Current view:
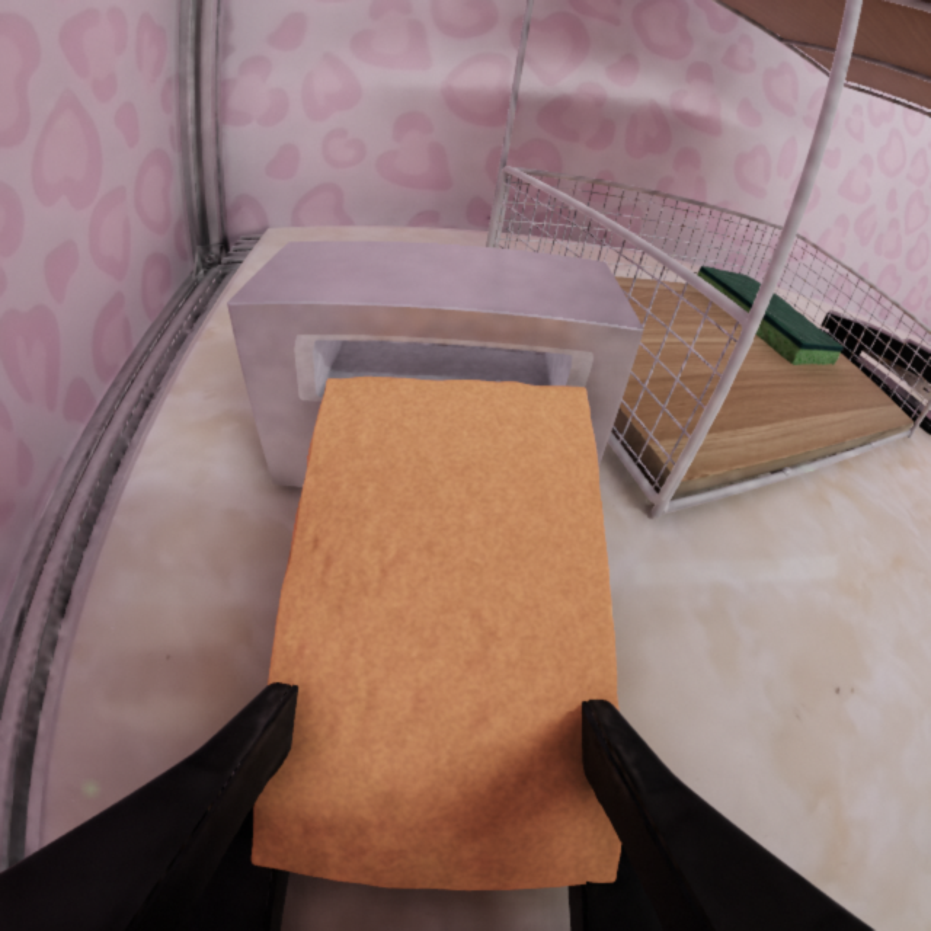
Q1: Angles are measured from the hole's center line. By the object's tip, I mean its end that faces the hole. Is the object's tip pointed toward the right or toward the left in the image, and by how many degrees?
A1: Toward the left, 2°

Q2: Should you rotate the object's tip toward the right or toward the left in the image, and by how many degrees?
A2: Toward the right, 2°

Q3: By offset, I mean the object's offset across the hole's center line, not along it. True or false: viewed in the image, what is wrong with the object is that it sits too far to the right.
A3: True

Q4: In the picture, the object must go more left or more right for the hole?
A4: More left

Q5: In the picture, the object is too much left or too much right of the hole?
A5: Too much right

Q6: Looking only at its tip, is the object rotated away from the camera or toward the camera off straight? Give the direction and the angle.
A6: Toward the camera, 15°

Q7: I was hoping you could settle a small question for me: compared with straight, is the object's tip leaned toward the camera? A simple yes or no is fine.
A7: Yes

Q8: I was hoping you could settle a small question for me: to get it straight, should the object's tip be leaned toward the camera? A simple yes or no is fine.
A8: No

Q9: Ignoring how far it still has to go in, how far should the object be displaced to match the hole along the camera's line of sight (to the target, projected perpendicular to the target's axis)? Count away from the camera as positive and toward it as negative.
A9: -3 mm

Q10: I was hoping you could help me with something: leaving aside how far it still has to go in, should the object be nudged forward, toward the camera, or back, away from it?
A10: forward
